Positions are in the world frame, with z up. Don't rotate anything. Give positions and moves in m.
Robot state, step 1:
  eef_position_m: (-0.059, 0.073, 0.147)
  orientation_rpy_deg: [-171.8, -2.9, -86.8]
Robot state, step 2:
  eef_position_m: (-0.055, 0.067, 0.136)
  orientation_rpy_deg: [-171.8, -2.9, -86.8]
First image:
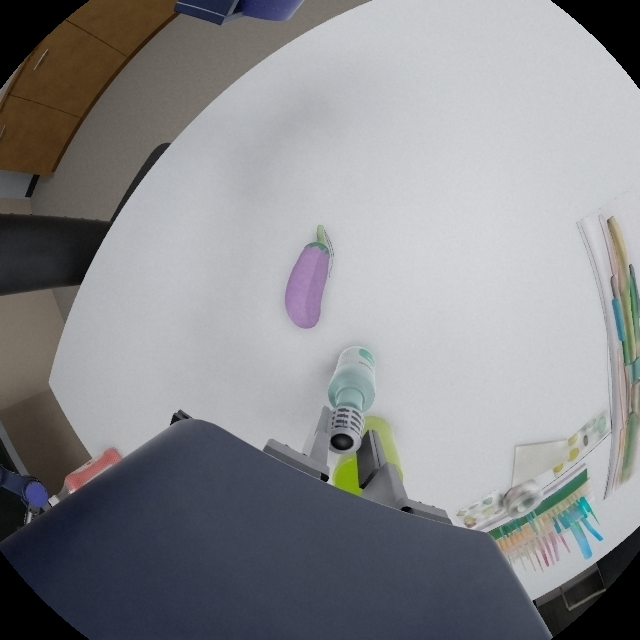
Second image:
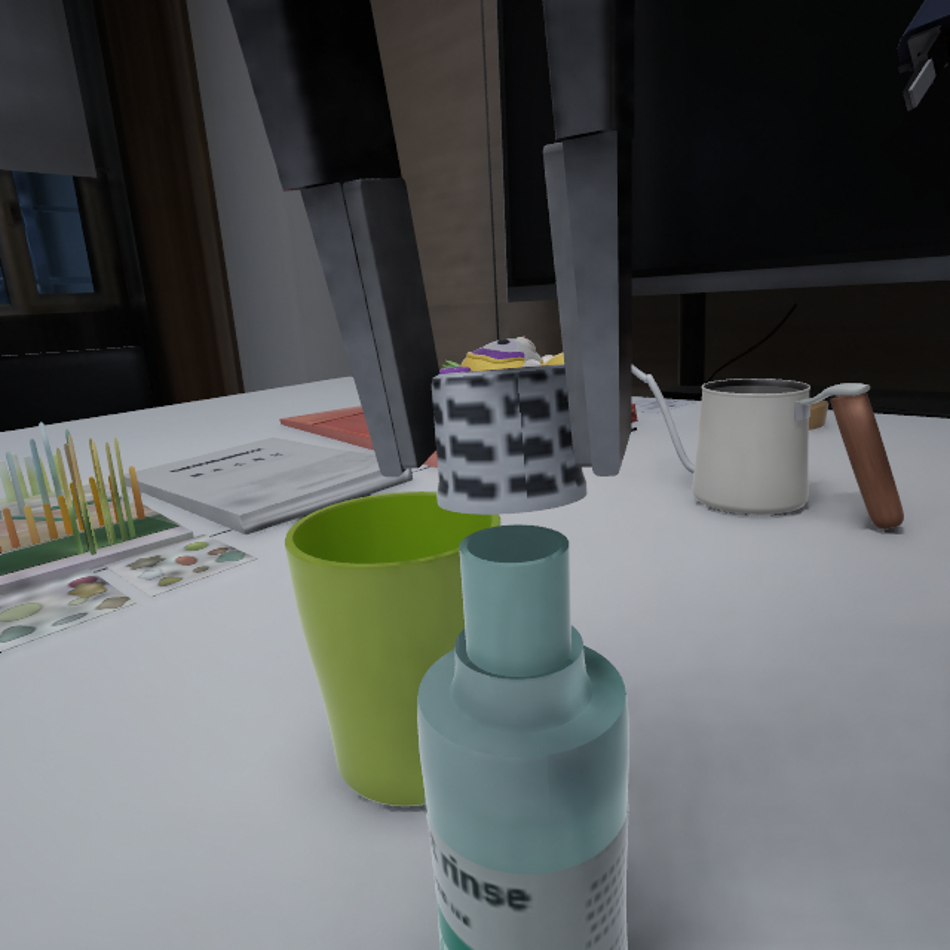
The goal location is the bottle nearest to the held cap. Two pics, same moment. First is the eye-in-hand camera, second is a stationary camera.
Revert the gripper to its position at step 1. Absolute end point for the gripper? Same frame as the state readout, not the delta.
(-0.059, 0.073, 0.147)

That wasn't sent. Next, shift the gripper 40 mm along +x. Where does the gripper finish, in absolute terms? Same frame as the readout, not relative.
(-0.015, 0.067, 0.136)

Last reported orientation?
[-171.8, -2.9, -86.8]
